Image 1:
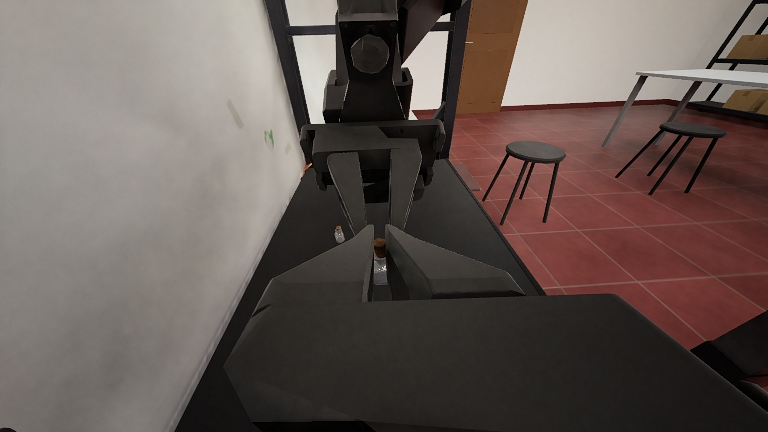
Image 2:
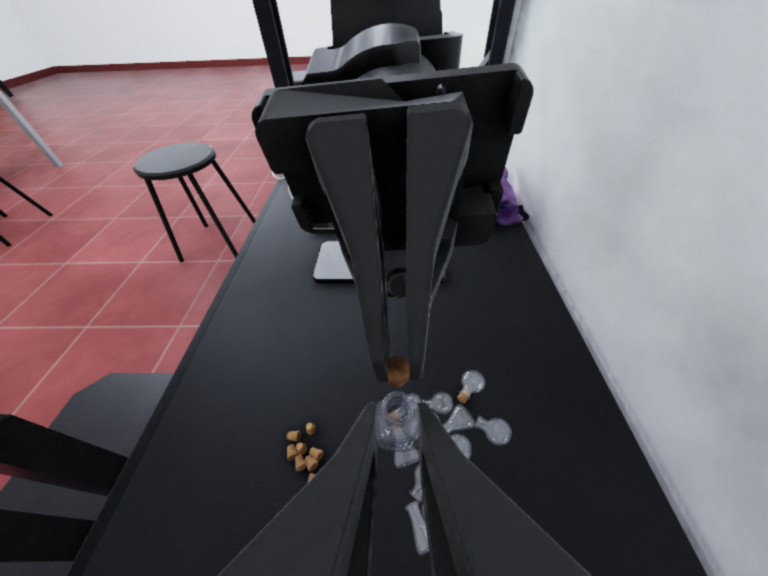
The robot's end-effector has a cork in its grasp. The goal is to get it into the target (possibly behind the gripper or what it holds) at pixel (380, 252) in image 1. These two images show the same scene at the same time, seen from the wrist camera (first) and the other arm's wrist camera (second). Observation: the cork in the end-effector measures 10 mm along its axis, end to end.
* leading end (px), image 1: [381, 255]
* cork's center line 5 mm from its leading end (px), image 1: [380, 249]
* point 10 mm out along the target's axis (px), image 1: [379, 239]
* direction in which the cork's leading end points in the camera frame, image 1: [0.15, 0.83, 0.53]
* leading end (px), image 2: [395, 380]
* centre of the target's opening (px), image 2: [397, 406]
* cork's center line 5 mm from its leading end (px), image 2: [397, 374]
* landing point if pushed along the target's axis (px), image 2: [395, 385]
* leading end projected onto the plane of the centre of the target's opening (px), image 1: [381, 260]

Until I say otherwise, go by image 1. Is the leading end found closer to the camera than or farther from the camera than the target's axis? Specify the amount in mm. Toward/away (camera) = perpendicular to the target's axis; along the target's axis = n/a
7 mm closer

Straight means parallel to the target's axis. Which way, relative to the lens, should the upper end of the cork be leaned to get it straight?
Toward the lens

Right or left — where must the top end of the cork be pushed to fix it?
It must be pushed to the right.

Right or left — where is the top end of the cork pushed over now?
It is pushed over to the left.
